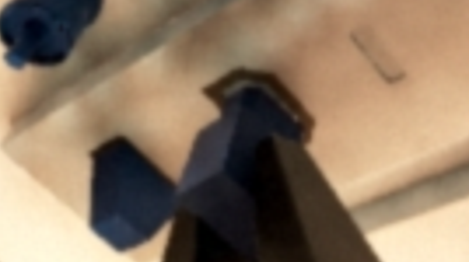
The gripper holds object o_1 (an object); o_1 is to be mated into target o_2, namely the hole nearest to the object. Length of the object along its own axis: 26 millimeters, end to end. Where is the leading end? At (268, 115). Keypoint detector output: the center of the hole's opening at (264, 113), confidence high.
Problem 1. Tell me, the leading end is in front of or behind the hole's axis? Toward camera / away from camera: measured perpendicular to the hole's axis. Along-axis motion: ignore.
in front
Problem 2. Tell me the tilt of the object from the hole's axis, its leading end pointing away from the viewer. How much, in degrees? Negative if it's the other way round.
-1
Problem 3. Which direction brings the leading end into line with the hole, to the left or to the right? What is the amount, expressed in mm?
left, 1 mm
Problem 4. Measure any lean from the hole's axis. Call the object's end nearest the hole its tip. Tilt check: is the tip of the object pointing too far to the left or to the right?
right
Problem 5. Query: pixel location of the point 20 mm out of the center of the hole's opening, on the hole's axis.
(250, 186)
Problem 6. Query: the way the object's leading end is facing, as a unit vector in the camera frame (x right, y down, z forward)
[0.21, -0.56, 0.80]
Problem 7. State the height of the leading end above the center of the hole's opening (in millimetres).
3 mm
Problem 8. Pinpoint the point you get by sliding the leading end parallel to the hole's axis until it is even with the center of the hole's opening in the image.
(270, 104)
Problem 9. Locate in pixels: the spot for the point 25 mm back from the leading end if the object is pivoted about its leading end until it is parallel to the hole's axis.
(249, 214)
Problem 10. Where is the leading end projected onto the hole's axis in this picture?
(262, 123)
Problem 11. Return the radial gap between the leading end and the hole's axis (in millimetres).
3 mm
